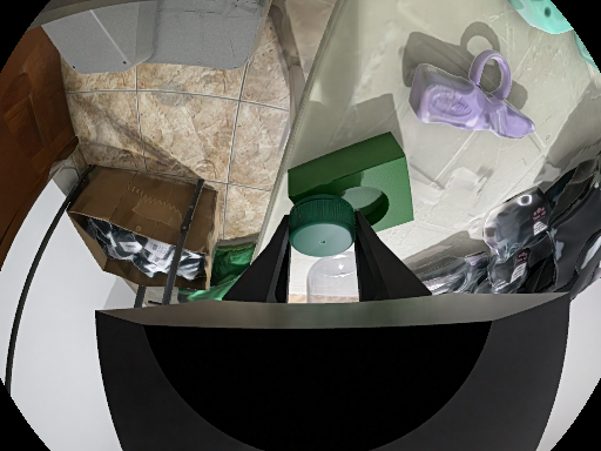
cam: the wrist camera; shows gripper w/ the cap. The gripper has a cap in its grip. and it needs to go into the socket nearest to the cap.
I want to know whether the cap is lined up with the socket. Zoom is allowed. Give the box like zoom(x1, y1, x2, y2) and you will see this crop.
zoom(230, 130, 450, 350)
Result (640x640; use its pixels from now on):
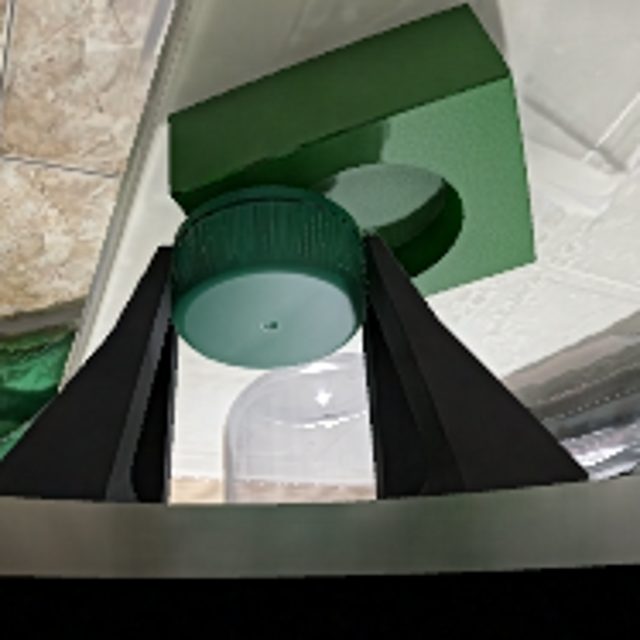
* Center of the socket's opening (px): (369, 235)
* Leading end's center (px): (267, 254)
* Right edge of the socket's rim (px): (464, 217)
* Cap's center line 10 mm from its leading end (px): (269, 289)
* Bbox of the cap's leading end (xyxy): [172, 186, 362, 308]
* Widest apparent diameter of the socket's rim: 196 px
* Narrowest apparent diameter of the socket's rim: 124 px
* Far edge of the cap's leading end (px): (283, 307)
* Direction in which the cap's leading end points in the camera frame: [0.02, -0.79, 0.61]
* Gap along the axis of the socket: 3 mm
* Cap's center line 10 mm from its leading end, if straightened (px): (272, 289)
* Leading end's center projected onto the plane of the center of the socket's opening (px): (266, 245)
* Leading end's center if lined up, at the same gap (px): (372, 244)
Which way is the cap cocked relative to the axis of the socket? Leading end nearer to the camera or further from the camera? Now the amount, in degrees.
1° further
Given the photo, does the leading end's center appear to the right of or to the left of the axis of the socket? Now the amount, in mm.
24 mm left
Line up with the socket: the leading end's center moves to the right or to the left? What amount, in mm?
24 mm right
